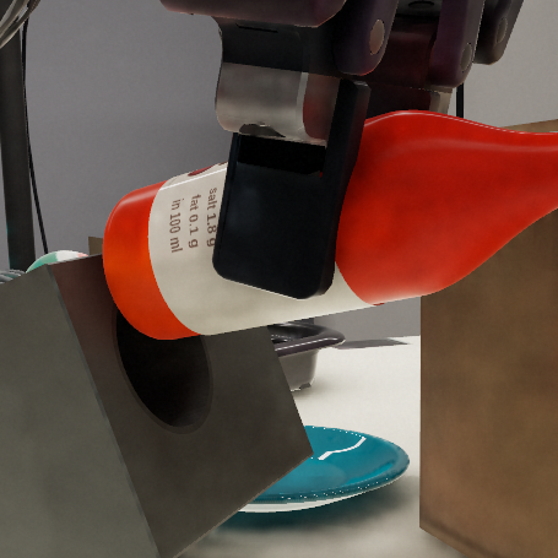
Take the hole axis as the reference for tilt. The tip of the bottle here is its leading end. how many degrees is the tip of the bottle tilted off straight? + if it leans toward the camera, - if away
-6°
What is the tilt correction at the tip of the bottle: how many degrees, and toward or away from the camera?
6° toward the camera
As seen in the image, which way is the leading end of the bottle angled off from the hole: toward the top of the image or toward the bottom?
top
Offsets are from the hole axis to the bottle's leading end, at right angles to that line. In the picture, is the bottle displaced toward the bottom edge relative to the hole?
No
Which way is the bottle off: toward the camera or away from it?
Toward the camera, 3.4 mm.
